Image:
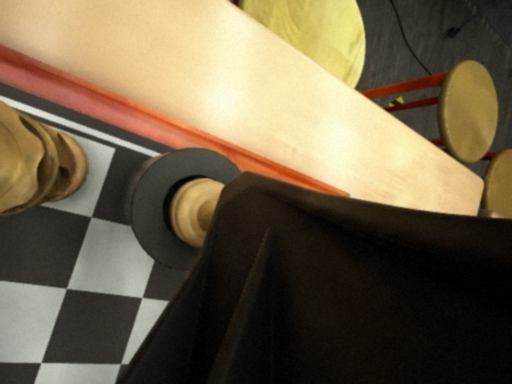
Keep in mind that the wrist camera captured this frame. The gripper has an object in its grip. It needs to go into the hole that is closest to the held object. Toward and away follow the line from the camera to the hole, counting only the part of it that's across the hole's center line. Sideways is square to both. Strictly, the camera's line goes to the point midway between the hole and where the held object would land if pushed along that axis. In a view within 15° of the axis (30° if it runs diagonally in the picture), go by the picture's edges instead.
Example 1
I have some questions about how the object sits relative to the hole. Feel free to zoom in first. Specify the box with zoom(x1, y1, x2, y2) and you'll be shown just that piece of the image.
zoom(130, 140, 270, 280)
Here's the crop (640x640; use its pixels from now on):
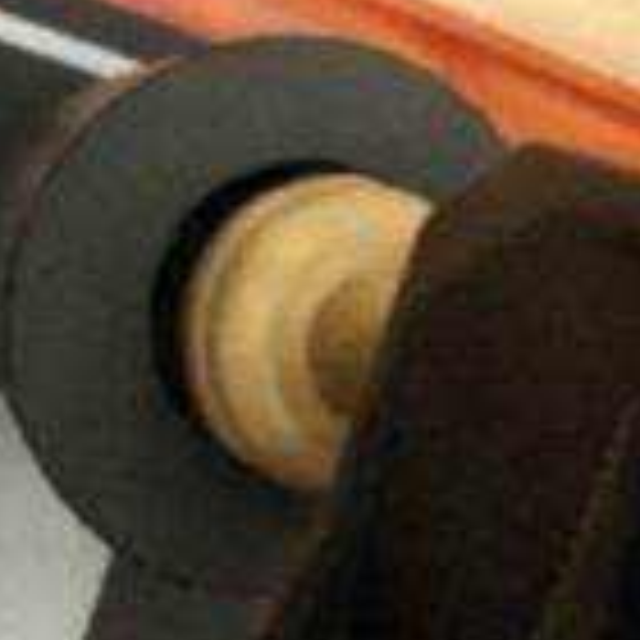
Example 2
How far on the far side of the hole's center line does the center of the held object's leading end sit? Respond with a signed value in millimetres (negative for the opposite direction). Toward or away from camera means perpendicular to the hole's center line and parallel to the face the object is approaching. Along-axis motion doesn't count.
1.6
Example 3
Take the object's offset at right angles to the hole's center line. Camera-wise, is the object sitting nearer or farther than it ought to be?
farther
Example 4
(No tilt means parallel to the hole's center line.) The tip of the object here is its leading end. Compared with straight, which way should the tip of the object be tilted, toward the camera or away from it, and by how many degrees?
Away from the camera, 5°
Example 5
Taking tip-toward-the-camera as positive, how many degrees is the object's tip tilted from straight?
5 degrees
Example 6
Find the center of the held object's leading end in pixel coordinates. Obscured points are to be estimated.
(328, 329)
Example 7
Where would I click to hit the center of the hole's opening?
(310, 319)
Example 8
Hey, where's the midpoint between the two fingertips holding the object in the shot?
(616, 265)
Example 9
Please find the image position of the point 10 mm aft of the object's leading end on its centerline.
(370, 344)
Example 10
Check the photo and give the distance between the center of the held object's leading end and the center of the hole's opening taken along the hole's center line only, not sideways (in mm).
1.5 mm
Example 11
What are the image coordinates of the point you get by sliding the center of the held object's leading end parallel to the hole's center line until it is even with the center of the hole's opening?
(324, 327)
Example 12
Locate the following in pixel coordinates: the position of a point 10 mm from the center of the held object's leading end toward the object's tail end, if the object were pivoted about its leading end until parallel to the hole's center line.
(361, 343)
